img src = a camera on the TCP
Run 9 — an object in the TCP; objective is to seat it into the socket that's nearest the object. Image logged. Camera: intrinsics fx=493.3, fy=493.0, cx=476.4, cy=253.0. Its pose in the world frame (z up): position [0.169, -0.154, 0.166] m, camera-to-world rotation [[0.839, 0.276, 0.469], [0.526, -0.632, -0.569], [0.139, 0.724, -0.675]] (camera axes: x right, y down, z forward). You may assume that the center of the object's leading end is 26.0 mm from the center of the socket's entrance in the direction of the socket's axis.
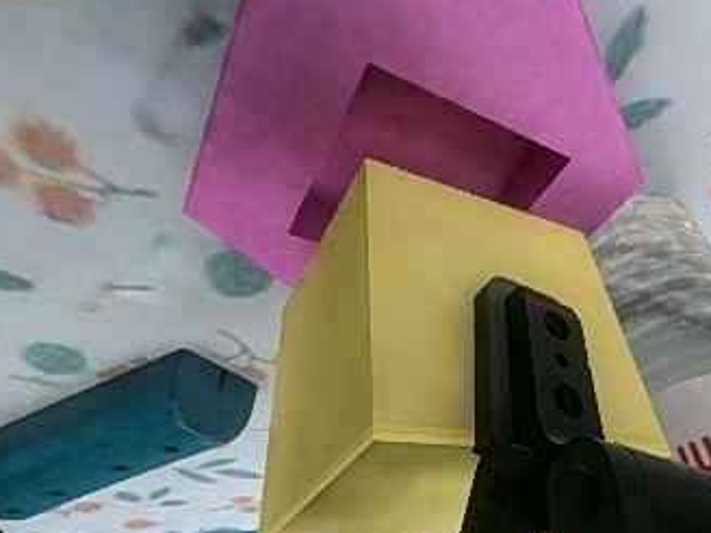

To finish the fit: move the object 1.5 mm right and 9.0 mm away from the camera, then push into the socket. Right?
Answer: No. That move goes the wrong way. Swing the object's tail end 3 degrees towards the camera, pivoting on its leading end. Shift the object 1.5 mm right and 9.0 mm towards the camera. Then push it straight in.
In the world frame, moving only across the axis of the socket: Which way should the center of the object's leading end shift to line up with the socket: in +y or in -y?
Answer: +y
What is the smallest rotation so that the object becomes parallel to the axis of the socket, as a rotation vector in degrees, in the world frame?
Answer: [-2, -2, 0]
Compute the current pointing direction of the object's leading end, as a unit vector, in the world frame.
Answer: [-0.04, 0.04, -1.00]
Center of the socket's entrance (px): (426, 197)
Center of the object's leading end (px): (429, 272)
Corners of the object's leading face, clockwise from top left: (367, 155), (583, 233), (468, 343), (282, 310)
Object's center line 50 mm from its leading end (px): (447, 426)
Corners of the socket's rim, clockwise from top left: (368, 60), (571, 159), (463, 285), (287, 234)
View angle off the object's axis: 52 degrees
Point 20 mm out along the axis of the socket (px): (431, 238)
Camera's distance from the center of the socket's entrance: 17.0 cm
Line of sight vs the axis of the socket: 40 degrees
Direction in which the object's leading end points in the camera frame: [-0.15, -0.76, 0.63]
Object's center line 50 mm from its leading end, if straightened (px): (444, 422)
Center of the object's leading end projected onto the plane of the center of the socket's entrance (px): (424, 217)
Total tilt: 3 degrees
